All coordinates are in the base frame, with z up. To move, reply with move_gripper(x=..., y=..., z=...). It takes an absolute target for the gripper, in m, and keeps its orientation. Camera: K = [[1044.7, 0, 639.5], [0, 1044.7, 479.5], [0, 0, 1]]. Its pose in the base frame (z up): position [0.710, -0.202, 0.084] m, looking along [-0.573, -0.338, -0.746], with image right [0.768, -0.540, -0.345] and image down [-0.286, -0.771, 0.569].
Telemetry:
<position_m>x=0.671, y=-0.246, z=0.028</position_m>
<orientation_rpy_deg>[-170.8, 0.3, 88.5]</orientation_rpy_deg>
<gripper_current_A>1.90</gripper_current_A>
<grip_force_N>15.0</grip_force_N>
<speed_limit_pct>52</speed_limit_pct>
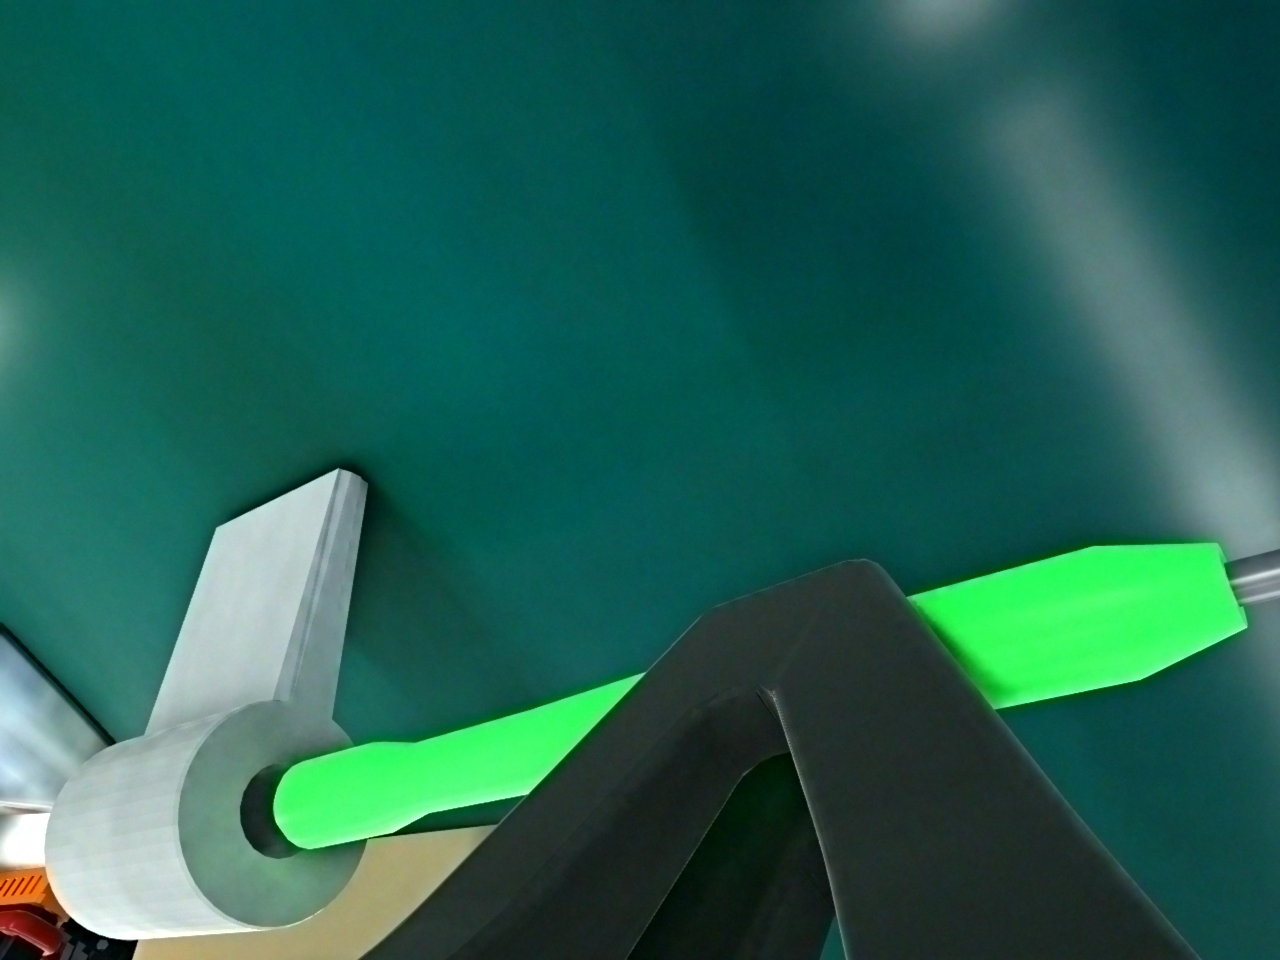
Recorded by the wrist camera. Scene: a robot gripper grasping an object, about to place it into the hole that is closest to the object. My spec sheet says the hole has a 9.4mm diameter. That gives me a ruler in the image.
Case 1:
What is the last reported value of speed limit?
52%
